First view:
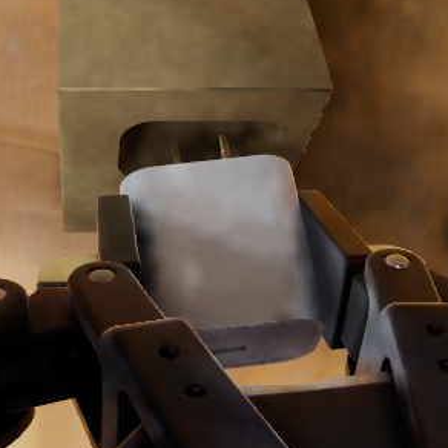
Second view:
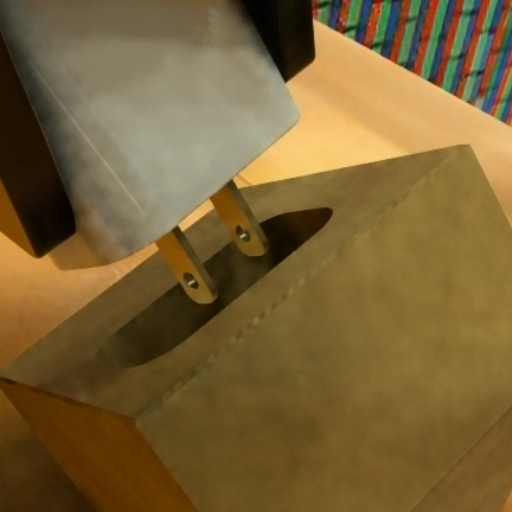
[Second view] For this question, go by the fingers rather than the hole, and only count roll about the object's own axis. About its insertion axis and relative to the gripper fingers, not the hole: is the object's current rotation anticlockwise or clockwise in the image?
anticlockwise
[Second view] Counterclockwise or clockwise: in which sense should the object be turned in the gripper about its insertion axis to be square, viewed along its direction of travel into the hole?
Clockwise
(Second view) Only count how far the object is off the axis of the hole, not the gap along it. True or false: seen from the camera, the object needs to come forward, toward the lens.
False
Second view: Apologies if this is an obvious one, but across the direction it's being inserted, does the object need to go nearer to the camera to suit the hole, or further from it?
further
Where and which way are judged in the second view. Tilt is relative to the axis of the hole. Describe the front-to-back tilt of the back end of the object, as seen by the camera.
Leaning toward the camera
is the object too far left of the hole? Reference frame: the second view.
no
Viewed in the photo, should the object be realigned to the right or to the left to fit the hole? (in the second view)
Left
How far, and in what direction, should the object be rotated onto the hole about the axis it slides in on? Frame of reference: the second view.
9 degrees clockwise
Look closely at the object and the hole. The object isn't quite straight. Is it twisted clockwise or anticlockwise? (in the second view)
anticlockwise
